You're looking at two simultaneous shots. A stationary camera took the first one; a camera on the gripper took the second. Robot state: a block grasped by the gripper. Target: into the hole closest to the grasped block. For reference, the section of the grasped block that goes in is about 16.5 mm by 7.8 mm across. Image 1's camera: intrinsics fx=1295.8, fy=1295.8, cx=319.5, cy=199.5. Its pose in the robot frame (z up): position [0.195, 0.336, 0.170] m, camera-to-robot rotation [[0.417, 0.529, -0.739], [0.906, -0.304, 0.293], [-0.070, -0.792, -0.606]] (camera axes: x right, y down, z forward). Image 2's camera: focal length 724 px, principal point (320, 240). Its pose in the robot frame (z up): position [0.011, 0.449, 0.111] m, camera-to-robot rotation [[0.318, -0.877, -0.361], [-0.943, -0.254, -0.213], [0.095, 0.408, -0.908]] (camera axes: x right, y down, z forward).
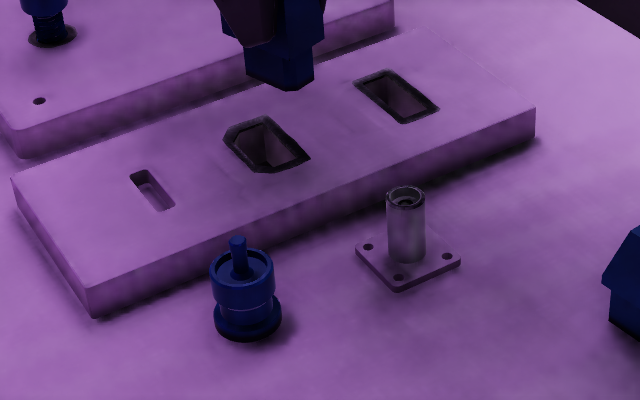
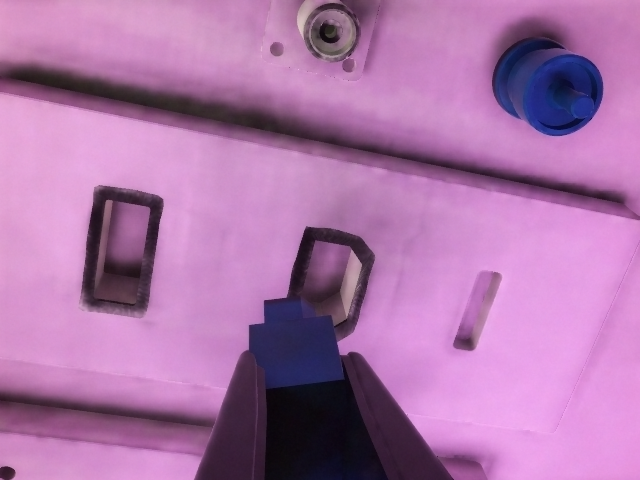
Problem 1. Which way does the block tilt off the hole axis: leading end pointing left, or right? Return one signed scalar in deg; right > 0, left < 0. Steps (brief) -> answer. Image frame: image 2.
Leading end at (293, 342)
20 mm back along its center line: (301, 420)
If it were straight, that would be at (302, 420)
The difference has a component of 1.2 px left
At about 7.34 px/mm, that's 1.2 / 7.34 = 0.2 mm
Its rear end leans asin(0.2 / 20) = 1° that way, so its leading end points right
Answer: 1
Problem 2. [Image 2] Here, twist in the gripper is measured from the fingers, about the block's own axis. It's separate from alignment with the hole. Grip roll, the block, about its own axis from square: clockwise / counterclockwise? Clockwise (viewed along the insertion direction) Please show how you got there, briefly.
Across its leading end, its midline runs from (269, 344) to (317, 339)
Square in the fingers, that would run from (269, 341) to (317, 342)
So it's rolled about 9° counterclockwise
Answer: counterclockwise
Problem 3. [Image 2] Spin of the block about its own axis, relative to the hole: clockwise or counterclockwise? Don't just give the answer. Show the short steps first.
Across its leading end, its midline runs from (269, 344) to (317, 339)
Matched to the hole, that would run from (270, 338) to (317, 345)
So it's rolled about 18° counterclockwise
Answer: counterclockwise
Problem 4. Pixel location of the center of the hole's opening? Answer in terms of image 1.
(262, 146)
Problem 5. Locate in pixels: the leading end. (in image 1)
(277, 75)
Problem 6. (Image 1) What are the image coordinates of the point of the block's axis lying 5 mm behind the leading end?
(275, 57)
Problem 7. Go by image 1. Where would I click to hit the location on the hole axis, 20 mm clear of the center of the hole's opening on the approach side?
(253, 74)
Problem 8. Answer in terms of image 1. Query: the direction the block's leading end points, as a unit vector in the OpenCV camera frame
[0.06, 0.80, 0.60]
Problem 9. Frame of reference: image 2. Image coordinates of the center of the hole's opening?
(329, 289)
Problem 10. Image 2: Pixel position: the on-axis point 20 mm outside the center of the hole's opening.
(343, 349)
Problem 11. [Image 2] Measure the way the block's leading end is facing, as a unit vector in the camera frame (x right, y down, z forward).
[-0.09, -0.41, 0.91]
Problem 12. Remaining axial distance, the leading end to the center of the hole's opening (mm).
15.6 mm
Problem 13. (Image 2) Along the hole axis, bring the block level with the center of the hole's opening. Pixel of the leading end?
(288, 295)
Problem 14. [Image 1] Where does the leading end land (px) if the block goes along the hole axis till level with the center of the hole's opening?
(282, 131)
